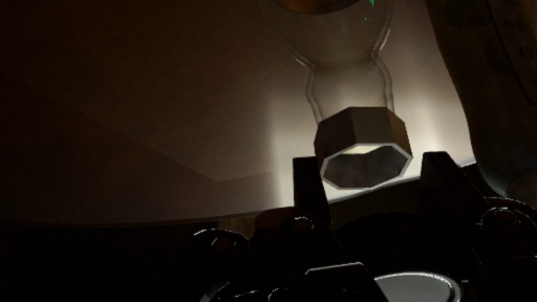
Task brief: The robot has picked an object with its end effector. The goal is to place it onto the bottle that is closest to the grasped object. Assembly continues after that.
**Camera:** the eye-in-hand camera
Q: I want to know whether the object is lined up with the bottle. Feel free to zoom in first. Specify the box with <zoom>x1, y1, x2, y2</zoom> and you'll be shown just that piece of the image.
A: <zoom>237, 2, 537, 302</zoom>
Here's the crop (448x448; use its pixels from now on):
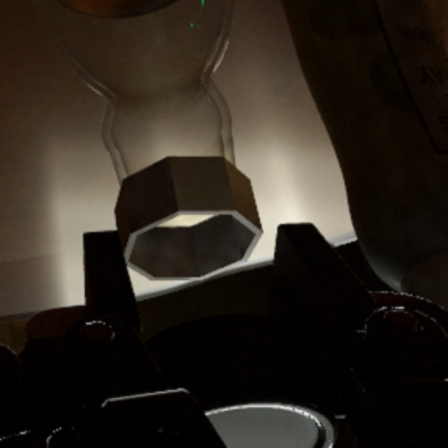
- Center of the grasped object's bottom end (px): (214, 365)
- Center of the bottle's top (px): (191, 247)
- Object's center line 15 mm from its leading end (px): (231, 440)
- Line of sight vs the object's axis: 59.9°
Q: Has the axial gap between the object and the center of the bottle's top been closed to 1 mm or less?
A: No
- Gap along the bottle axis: 29.8 mm
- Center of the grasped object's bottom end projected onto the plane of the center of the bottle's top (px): (189, 230)
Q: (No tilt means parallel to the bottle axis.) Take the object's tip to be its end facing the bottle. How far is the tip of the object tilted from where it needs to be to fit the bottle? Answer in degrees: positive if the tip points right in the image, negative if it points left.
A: -1.7°
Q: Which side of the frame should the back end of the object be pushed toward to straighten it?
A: Left
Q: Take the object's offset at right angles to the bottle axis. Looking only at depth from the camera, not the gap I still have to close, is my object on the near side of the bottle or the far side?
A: It's on the near side.
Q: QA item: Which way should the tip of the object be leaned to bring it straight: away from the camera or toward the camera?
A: The tip should be leaned 8.3° toward the camera.
